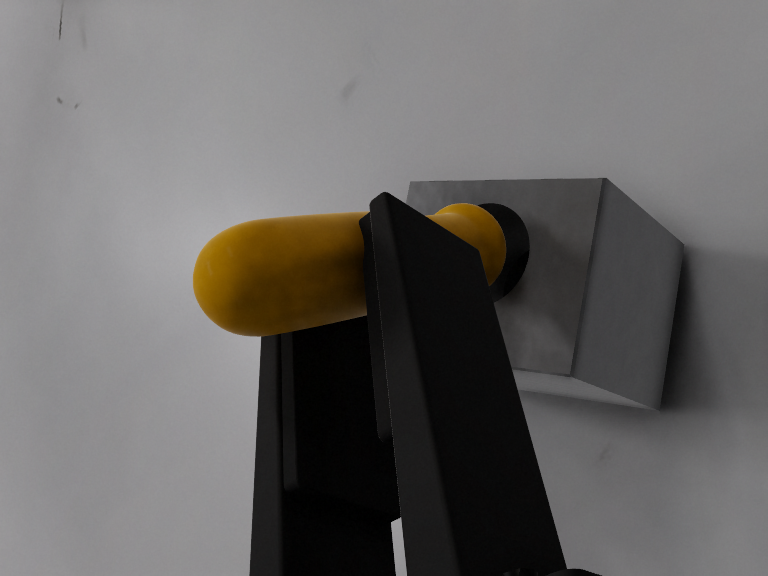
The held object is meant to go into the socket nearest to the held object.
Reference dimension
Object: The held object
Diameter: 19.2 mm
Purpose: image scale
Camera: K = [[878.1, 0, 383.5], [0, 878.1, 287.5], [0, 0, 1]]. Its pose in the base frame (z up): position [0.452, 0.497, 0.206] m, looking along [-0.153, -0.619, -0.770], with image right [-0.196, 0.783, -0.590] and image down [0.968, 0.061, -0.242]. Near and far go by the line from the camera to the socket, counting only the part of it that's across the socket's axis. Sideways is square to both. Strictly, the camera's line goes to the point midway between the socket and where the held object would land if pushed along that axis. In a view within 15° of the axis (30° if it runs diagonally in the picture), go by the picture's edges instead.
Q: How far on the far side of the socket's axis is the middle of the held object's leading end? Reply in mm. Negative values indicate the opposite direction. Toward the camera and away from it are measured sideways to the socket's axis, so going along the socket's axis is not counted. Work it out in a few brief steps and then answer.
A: Leading end at (467, 248), socket at (481, 254)
Gap along the axis ≈ 5.3 mm
Pushed straight in, it lands at (480, 255)
Its miss has a component of 0.4 px away from the camera
Scale that way ≈ 3.8 px/mm
Offset = 0.4 / 3.8 = 0.1 mm
So: 0.1
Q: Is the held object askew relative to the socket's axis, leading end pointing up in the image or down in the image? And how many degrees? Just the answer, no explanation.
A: up, 16°
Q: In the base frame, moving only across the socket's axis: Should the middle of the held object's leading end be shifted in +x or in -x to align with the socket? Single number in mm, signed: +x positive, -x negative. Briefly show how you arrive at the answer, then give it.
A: Move down in the image ≈ -0.3 mm, along [0.93, -0.37, 0.00]
Move away from the camera ≈ -0.1 mm, along [-0.37, -0.93, 0.00]
x: -0.3 × 0.93 + -0.1 × -0.37 = -0.2 mm
So: -0.2
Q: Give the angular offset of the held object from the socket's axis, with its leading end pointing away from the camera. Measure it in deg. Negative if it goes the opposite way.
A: 13
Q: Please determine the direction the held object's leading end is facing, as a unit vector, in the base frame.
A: [-0.34, -0.09, -0.94]
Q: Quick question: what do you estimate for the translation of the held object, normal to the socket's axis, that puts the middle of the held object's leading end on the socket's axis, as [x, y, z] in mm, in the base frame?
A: [-0.2, 0.2, 0.0]
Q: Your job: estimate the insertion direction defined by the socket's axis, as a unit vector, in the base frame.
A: [0.00, 0.00, -1.00]
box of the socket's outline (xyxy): [435, 203, 529, 307]
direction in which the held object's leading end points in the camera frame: [0.55, -0.10, 0.83]
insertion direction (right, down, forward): [0.59, 0.24, 0.77]
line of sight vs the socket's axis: 35°
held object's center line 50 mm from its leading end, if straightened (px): (313, 166)
